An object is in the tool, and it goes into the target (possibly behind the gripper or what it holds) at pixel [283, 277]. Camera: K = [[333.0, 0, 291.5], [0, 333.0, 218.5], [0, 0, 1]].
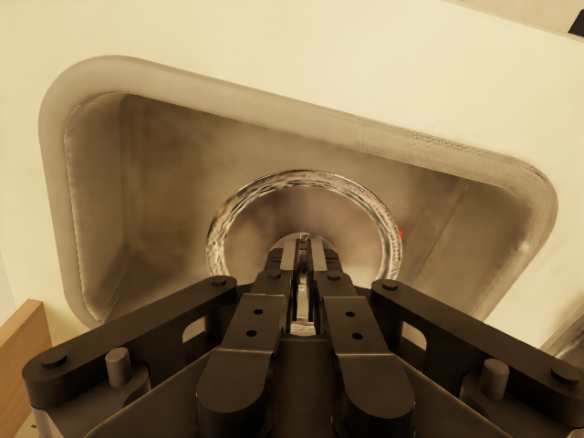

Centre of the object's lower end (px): [303, 258]
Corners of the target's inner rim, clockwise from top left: [50, 67], [563, 199], [413, 394], [83, 333]
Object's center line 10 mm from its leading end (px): [303, 270]
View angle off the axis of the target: 41°
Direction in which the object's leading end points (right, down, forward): [0.04, -0.48, 0.88]
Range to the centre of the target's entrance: 18.6 cm
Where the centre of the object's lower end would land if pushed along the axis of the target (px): [303, 252]

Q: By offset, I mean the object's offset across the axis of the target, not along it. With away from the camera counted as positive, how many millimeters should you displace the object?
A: 18.0 mm

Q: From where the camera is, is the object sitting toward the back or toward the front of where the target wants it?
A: front

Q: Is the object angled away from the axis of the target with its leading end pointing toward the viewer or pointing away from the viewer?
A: Away

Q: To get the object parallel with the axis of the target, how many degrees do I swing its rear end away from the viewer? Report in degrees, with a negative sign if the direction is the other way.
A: 3
